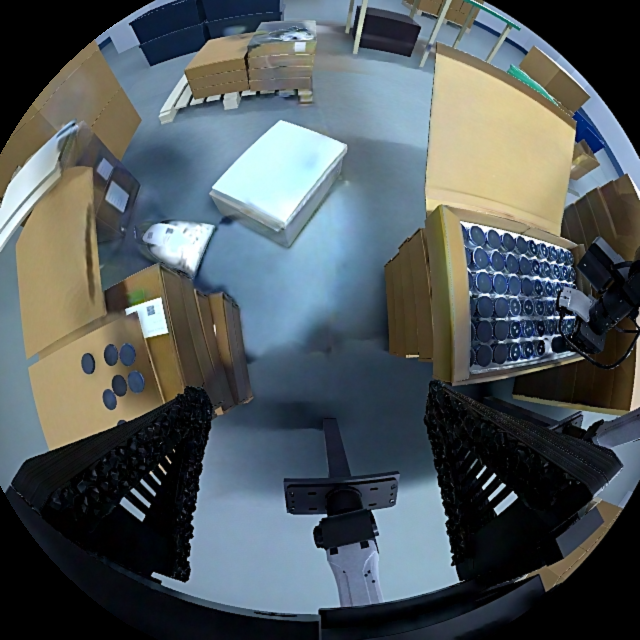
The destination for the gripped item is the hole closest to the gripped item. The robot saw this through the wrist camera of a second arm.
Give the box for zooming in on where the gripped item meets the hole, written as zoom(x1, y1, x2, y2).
zoom(500, 290, 600, 390)
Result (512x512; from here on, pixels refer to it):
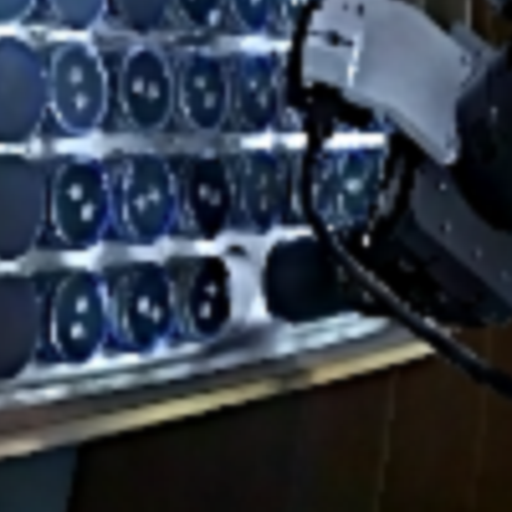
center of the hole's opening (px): [233, 288]
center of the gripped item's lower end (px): [291, 283]
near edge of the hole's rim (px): [209, 287]
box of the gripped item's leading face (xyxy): [267, 240, 313, 326]
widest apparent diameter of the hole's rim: 87 px
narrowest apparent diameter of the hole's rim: 45 px
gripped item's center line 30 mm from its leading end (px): [338, 270]
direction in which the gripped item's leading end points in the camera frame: [0.03, 0.26, 0.97]
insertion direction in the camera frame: [-0.03, 0.03, 1.00]
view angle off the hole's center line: 54 degrees
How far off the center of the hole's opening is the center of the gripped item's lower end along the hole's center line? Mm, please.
Can't tell exactly from this far: probably 0 to 57 mm. A closer look would settle it.
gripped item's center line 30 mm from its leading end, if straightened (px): [341, 286]
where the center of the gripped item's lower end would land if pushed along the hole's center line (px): [247, 280]
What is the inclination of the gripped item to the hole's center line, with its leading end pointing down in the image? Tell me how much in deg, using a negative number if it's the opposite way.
+13
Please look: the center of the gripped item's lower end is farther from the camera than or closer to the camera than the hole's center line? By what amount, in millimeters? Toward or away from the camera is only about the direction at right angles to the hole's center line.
Hard to tell from this view: probably between 2.0 mm farther and 21.0 mm farther. I'd look again from closer, or from another side.
